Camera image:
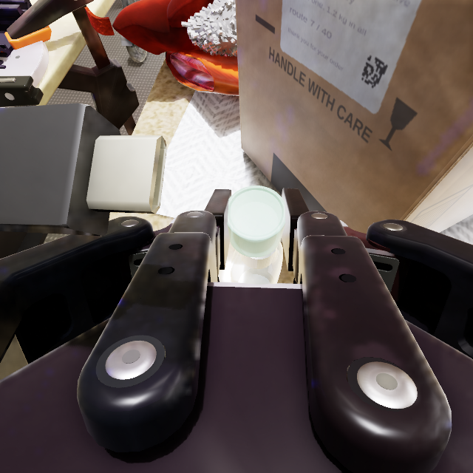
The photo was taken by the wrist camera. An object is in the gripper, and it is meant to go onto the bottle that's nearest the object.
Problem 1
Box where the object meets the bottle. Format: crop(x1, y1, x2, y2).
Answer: crop(200, 190, 300, 290)
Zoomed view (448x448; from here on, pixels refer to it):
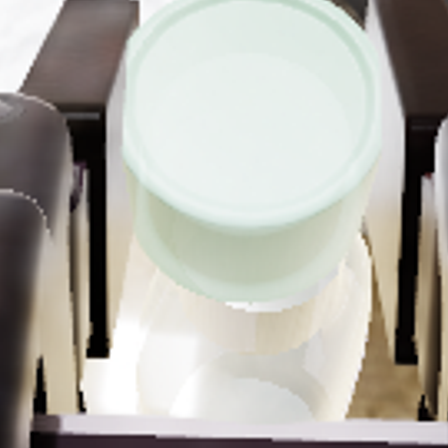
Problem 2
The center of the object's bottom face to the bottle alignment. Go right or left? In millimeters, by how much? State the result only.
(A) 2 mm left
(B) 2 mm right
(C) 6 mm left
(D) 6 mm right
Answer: B
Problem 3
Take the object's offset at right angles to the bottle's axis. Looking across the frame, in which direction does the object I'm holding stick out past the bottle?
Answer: To the left.
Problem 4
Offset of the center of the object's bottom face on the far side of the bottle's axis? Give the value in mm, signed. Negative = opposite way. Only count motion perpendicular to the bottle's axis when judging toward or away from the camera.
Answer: 0
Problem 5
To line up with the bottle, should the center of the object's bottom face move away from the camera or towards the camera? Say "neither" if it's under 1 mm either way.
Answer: neither
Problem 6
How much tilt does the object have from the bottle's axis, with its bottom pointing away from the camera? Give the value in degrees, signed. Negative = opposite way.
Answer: 4
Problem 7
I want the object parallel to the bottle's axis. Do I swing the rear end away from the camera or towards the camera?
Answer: Away
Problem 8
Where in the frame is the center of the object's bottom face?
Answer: (244, 192)
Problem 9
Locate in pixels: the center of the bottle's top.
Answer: (261, 230)
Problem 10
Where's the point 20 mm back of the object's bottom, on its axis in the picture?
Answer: (249, 99)
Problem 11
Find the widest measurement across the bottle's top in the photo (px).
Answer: 179 px
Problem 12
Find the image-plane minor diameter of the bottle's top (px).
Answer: 158 px
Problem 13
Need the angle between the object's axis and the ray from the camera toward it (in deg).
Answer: 24°
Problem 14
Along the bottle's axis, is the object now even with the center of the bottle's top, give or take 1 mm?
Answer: No
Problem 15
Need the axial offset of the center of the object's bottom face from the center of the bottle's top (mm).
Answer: 8 mm
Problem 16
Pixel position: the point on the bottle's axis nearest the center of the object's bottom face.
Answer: (263, 196)
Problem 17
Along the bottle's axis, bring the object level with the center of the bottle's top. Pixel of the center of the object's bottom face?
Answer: (243, 227)
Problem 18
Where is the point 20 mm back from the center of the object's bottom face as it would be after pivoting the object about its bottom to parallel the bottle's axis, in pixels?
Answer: (250, 87)
